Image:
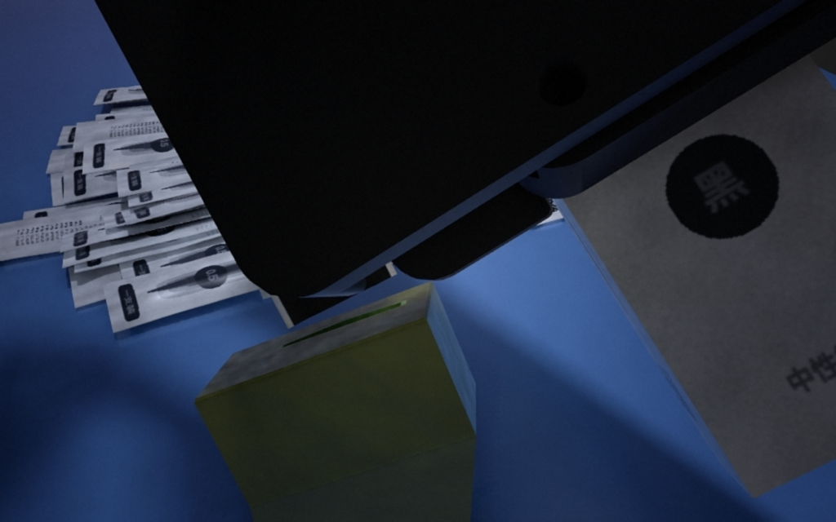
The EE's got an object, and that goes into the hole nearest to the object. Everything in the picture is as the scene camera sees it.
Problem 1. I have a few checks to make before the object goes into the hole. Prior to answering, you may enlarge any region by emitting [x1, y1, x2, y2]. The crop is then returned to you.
[240, 210, 480, 450]
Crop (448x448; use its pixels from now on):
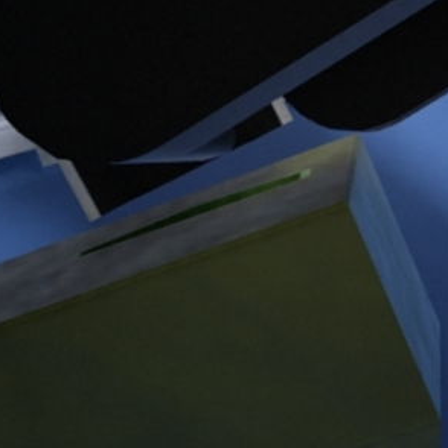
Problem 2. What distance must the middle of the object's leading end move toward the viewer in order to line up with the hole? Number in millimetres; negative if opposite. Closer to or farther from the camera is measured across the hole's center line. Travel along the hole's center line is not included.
-2
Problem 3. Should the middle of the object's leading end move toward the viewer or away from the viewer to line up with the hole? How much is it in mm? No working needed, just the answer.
2 mm away
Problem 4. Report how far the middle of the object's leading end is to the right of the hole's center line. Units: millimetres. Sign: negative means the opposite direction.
2
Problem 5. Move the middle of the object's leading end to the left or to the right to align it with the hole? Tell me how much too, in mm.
2 mm left
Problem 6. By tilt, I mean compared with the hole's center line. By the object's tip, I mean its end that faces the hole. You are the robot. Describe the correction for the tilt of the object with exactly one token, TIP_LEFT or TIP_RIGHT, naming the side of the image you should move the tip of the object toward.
TIP_LEFT
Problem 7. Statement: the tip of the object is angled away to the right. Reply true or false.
true
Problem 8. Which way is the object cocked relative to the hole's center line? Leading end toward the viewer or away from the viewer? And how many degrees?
1° toward
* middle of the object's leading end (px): (192, 170)
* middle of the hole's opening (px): (189, 213)
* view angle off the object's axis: 77°
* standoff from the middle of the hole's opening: 5 mm
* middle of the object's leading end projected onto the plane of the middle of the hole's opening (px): (210, 209)
